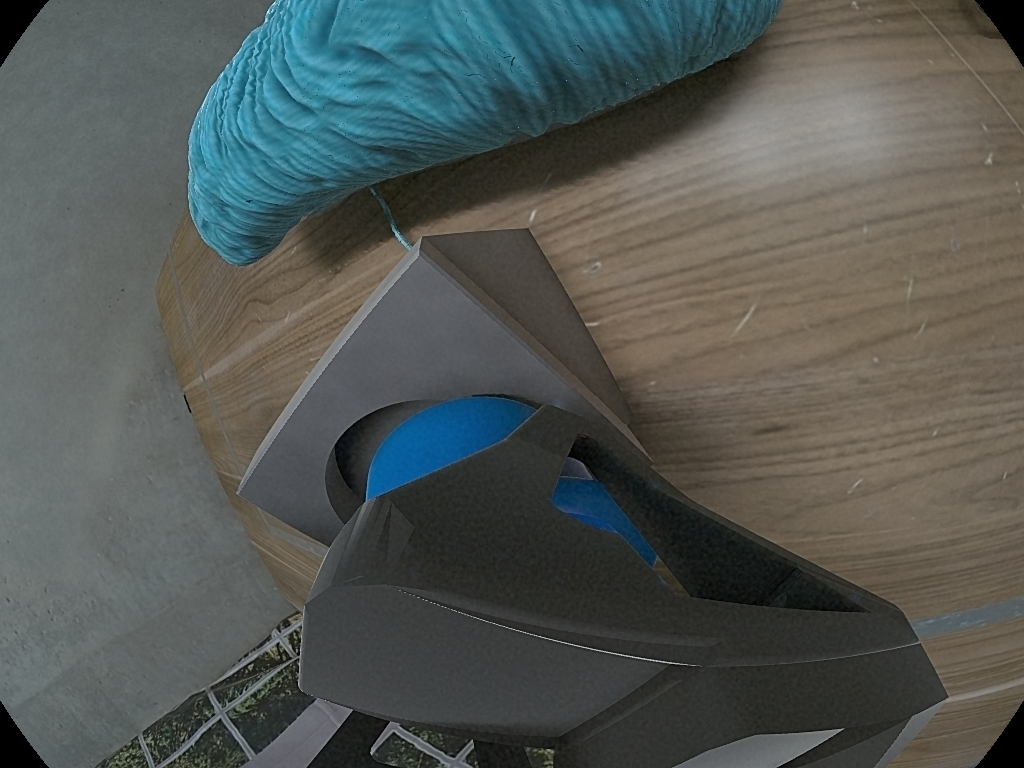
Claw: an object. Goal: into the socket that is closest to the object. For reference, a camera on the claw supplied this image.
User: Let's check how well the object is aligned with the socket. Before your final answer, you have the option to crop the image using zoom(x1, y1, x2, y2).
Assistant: zoom(290, 200, 730, 640)
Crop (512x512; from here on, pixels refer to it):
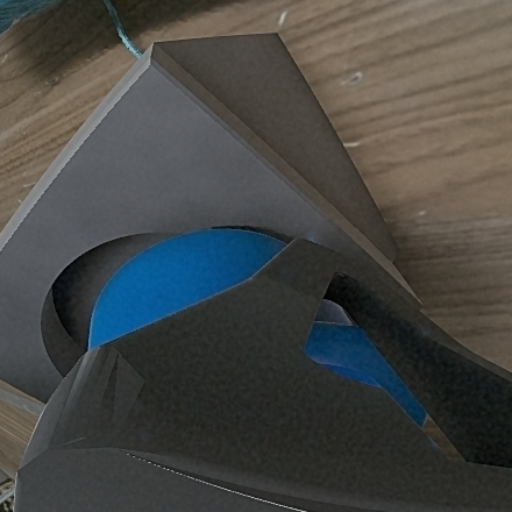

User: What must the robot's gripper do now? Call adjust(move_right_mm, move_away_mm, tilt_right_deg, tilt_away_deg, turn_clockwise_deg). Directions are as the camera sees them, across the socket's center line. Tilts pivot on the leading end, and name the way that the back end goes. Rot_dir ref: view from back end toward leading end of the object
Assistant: adjust(-13.6, 6.1, -3, -2, 0)
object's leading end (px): [211, 327]
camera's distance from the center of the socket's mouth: 13.9 cm
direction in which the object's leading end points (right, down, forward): [-0.24, -0.49, 0.84]
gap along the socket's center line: 3 mm
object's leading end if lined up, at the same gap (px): [163, 347]
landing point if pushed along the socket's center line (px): [209, 319]
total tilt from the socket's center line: 4.3°
